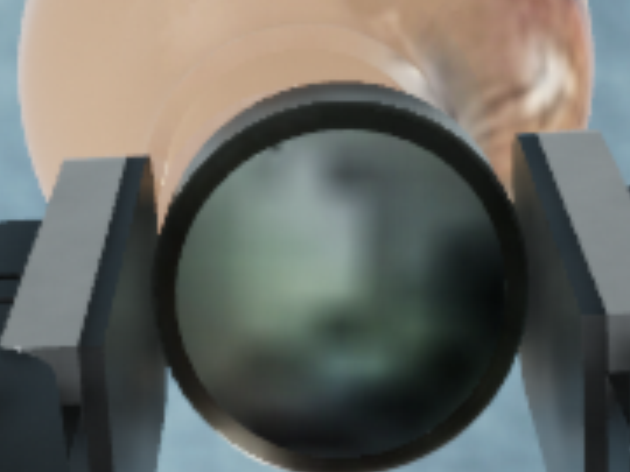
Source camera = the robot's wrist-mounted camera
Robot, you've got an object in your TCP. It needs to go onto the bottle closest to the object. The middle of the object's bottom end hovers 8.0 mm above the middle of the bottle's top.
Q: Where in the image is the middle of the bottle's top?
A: (303, 226)

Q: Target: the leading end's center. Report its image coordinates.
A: (338, 254)

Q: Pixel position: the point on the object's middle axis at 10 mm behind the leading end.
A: (337, 279)

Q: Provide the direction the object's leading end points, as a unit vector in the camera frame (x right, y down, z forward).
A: [0.01, -0.04, 1.00]

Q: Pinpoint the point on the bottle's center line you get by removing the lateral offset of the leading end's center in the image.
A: (302, 261)

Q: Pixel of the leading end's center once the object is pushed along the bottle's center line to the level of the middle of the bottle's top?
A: (337, 219)

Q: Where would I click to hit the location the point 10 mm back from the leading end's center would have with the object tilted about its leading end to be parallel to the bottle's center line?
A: (339, 302)

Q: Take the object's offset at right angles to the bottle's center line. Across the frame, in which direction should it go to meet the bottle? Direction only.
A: left

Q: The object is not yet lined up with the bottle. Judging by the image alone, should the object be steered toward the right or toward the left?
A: Toward the left

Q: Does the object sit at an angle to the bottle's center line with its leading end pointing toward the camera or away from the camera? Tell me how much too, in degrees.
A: away, 11.0 deg

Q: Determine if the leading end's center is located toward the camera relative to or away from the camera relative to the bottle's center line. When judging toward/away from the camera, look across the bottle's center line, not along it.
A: toward

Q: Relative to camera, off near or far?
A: Near
